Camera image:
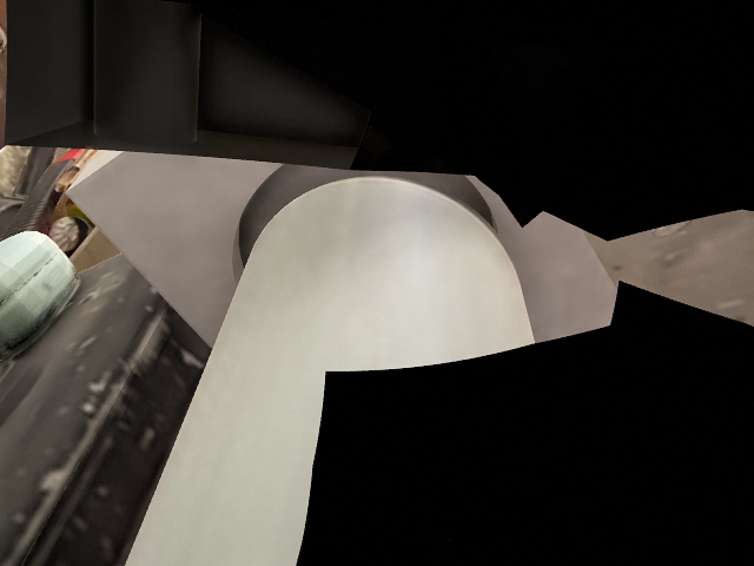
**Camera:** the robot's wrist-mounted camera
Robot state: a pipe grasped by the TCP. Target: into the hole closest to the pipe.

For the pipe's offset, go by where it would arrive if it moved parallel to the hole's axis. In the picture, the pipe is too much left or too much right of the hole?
Too much right
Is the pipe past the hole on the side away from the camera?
Yes
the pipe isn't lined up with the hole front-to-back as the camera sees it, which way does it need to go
forward, toward the camera
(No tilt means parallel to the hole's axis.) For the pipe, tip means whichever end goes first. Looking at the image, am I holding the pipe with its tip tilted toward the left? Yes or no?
No
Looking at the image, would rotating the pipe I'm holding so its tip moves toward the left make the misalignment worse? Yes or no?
No
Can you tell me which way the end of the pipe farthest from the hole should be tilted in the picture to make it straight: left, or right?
Right
